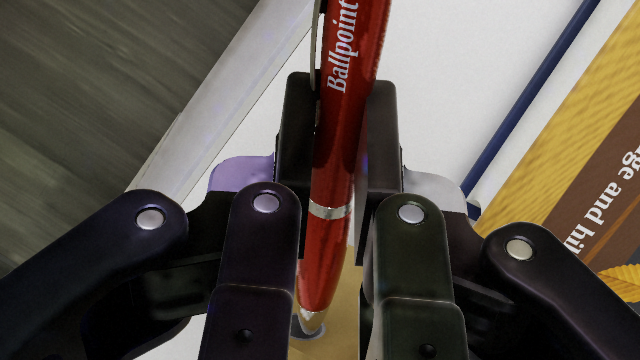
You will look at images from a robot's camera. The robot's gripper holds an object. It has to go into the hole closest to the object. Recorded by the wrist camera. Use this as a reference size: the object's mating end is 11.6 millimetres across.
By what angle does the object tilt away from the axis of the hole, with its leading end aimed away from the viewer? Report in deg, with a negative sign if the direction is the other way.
20

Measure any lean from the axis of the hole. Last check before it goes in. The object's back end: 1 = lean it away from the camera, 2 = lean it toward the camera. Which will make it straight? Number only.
1

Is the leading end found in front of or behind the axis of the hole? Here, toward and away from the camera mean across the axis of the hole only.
In front

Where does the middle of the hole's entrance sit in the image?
(301, 326)

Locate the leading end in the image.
(309, 330)

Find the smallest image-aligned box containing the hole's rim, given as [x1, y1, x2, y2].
[281, 314, 322, 338]

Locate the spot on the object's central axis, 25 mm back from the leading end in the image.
(317, 275)

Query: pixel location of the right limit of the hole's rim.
(322, 329)

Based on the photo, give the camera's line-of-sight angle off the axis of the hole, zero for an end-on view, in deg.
56

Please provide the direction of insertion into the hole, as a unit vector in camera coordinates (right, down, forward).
[-0.12, 0.92, 0.38]

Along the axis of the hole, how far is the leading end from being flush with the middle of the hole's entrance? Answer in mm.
1.3 mm

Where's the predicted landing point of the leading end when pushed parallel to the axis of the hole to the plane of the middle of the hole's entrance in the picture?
(308, 333)

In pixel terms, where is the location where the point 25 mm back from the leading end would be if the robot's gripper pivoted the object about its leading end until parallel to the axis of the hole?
(319, 255)
